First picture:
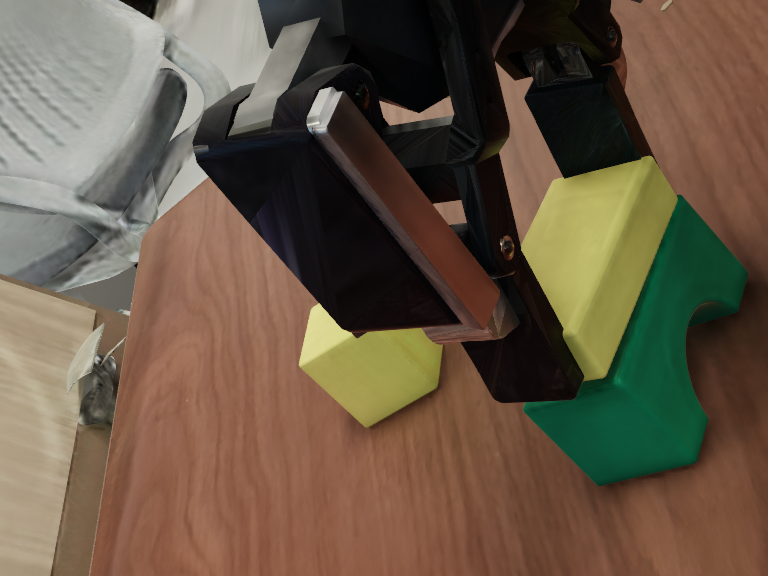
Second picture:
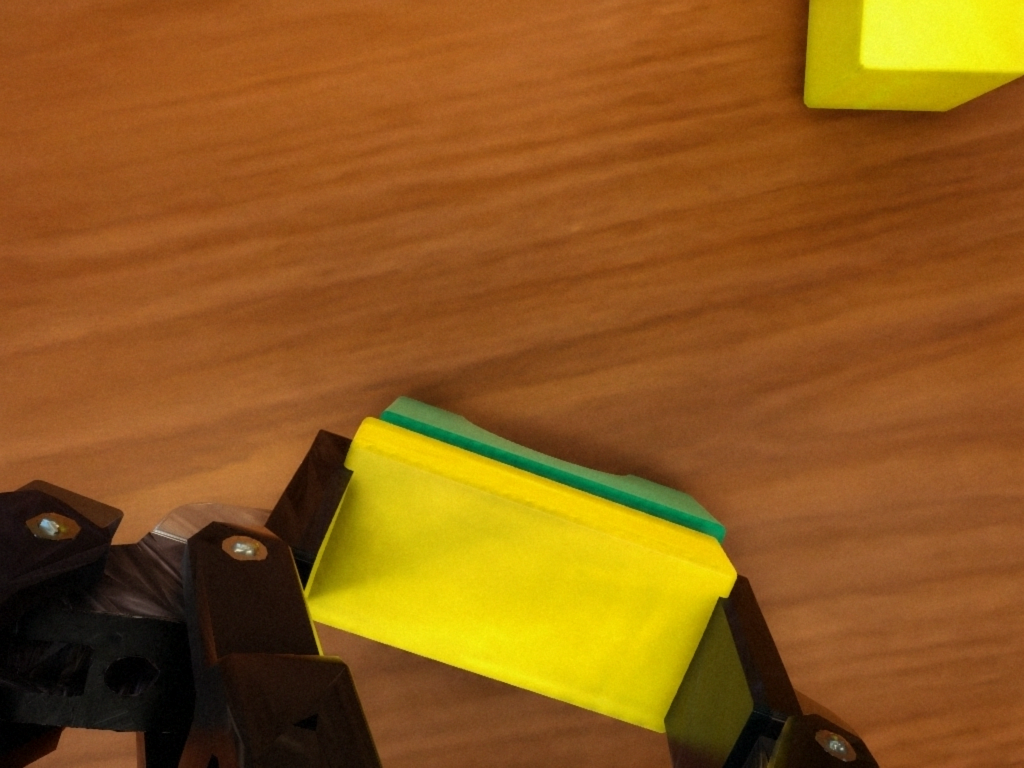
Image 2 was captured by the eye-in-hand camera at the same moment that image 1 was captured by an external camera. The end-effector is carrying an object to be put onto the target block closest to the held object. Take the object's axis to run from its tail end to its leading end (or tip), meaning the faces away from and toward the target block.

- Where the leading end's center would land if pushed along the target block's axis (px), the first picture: (602, 304)
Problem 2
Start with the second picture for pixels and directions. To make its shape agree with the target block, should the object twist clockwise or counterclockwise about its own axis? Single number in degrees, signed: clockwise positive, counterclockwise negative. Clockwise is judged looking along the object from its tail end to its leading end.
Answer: -1
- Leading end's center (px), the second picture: (514, 555)
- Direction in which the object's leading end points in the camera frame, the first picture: [0.54, 0.71, 0.45]
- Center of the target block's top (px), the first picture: (602, 298)
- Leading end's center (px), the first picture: (592, 295)
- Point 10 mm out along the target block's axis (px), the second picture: (530, 567)
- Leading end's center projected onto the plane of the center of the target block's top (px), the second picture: (513, 550)
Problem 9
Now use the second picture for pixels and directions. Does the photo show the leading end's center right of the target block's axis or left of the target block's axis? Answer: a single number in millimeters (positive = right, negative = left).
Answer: -2.4
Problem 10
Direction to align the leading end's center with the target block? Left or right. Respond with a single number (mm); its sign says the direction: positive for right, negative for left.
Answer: 2.4
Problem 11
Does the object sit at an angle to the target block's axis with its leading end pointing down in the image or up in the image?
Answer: Up
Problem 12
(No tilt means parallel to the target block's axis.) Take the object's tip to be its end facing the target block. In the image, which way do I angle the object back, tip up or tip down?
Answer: Tip down
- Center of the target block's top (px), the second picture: (527, 551)
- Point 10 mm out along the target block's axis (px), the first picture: (576, 270)
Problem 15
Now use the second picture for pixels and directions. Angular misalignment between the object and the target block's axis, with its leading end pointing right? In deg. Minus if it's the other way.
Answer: -1
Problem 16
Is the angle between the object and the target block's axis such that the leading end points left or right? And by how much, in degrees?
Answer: 1° left
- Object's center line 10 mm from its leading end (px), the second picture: (515, 581)
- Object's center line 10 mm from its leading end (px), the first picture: (572, 264)
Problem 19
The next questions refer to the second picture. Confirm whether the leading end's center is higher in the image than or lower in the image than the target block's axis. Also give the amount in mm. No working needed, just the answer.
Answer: 0.2 mm higher
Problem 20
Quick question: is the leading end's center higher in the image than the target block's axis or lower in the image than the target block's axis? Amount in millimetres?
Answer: 0.2 mm higher
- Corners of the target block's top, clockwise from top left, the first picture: (587, 226), (682, 190), (620, 382), (518, 411)
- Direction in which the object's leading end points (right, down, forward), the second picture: [-0.03, -0.22, 0.98]
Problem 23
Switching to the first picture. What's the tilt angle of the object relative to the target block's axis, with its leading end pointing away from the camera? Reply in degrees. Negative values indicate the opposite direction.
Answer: 3
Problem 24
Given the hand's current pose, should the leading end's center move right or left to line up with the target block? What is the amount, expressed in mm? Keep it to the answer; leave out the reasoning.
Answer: 1.1 mm right
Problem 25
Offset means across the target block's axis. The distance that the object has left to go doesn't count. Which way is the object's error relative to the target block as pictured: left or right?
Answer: Left
